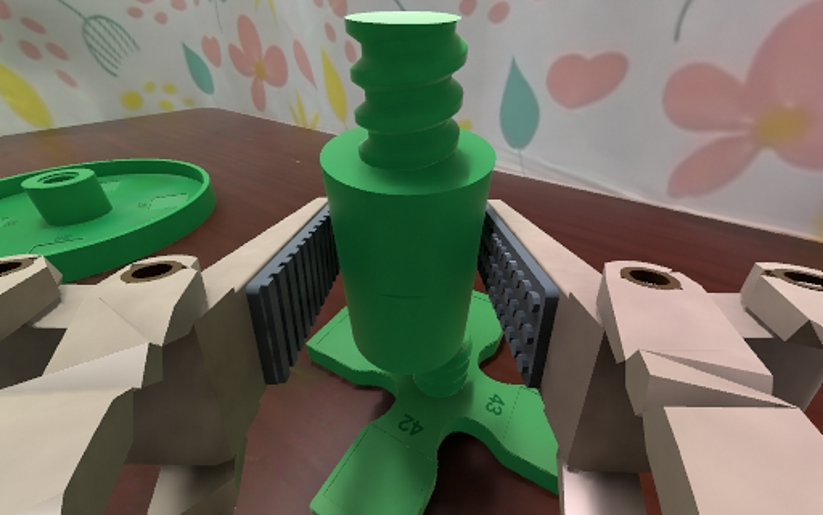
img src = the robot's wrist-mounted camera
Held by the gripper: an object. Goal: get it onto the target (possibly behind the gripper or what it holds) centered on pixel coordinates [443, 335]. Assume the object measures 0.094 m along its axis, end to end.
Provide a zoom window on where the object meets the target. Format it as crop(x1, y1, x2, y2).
crop(290, 0, 660, 370)
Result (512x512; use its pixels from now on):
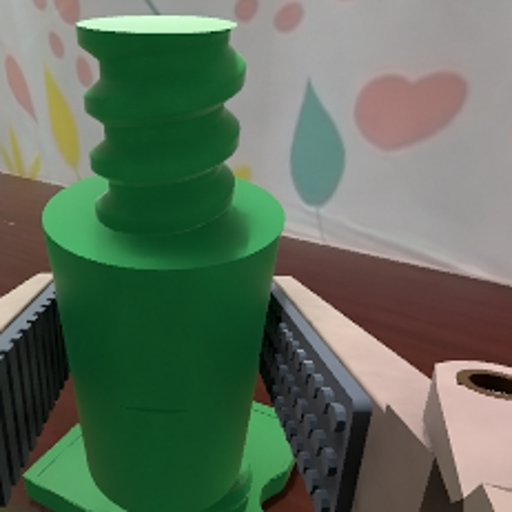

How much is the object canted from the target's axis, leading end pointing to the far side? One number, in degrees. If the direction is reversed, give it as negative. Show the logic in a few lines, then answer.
If it were straight, the object would be seen about 45° from end-on
It's seen about 38° from end-on
Its back end leans 45 - 38 = 7° to the near side, so its leading end points to the far side
Answer: 7

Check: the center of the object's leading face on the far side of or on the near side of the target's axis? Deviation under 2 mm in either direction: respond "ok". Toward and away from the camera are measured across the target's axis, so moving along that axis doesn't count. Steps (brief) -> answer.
Leading end at [164, 447], target at [212, 464]
Gap along the axis ≈ 11.5 mm
Pushed straight on, it lands at [164, 476]
Its miss has a component of 15.3 px to the near side
Scale that way ≈ 2.64 px/mm
Offset = 15.3 / 2.64 = 5.8 mm
Answer: near side

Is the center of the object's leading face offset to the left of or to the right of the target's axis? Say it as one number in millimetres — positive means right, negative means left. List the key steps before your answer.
Leading end at [164, 447], target at [212, 464]
Gap along the axis ≈ 11.5 mm
Pushed straight on, it lands at [164, 476]
Its miss has a component of 47.2 px left
Scale that way ≈ 3.45 px/mm
Offset = 47.2 / 3.45 = 13.7 mm
Answer: -13.7
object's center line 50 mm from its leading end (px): [164, 290]
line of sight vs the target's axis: 43°
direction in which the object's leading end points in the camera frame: [0.00, 0.75, 0.66]
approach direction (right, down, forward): [-0.02, 0.83, 0.56]
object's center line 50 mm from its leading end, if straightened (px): [167, 276]
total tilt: 7°
